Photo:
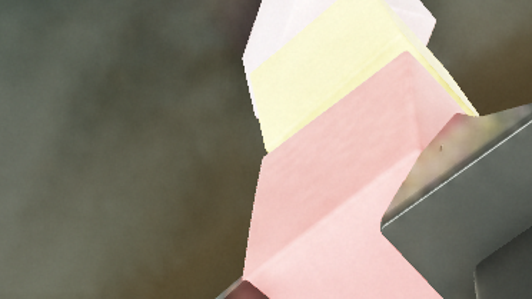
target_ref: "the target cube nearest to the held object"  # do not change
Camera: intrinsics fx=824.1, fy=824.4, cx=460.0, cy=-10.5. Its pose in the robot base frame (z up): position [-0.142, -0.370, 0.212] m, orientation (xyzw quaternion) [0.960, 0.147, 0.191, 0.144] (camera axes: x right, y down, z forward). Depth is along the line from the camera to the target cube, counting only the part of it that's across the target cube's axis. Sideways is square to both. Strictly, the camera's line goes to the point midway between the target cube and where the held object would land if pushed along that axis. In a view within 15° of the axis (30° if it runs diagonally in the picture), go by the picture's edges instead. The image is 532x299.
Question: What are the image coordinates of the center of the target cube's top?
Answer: [387, 145]
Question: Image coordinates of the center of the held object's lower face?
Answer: [394, 163]
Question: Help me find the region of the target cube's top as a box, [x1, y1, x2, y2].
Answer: [262, 32, 499, 248]
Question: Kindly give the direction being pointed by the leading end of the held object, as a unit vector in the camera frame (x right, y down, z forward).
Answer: [-0.12, -0.36, 0.92]
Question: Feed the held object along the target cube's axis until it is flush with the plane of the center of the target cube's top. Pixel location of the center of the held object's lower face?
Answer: [385, 144]
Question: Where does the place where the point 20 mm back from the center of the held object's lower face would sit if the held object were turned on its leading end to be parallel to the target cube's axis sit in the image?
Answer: [423, 223]
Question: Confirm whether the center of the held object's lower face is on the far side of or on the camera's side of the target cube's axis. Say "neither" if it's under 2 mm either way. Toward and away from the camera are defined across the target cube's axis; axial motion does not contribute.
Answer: neither
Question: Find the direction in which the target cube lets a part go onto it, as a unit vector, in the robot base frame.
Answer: [0.00, 0.00, -1.00]
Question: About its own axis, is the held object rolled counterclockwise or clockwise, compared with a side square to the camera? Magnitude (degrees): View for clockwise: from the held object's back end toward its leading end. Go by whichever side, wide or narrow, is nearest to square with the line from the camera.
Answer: 35 degrees counterclockwise
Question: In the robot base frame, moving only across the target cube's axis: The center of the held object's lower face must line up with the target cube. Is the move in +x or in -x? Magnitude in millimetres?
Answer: 0.4 mm +x
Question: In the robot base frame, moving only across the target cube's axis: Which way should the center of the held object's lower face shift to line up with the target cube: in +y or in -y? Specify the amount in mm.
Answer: 0.1 mm -y
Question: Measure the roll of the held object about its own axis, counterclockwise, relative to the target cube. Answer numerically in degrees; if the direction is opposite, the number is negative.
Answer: 1
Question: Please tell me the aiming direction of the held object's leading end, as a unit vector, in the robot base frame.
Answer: [0.18, 0.09, -0.98]
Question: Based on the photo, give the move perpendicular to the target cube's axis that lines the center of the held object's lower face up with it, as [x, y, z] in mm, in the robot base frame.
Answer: [0.4, -0.1, 0.0]
